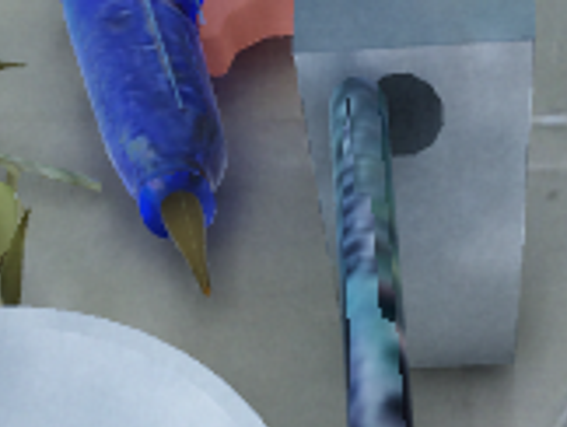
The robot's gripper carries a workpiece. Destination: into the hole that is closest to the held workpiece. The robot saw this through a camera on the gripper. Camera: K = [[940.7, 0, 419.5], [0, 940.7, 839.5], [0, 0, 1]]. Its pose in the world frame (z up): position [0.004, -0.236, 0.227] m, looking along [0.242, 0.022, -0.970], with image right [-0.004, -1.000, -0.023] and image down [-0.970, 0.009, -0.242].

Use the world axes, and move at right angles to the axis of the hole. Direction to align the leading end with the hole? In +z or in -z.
-z
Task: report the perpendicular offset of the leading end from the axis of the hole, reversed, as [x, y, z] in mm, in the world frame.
[0.0, -7.5, -2.4]
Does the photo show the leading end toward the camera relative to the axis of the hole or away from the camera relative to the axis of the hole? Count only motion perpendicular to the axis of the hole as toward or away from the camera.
toward
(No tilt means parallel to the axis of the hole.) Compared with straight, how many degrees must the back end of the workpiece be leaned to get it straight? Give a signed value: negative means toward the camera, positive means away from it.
+3°
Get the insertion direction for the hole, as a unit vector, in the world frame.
[1.00, 0.00, 0.00]
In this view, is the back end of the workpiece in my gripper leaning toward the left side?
No
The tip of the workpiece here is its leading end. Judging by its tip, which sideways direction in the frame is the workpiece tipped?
Left
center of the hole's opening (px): [401, 116]
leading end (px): [358, 107]
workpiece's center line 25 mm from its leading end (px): [365, 217]
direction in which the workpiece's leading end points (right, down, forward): [-0.07, -0.96, 0.28]
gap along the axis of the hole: 0.7 mm
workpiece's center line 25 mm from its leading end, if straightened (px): [356, 222]
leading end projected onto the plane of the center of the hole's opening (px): [358, 103]
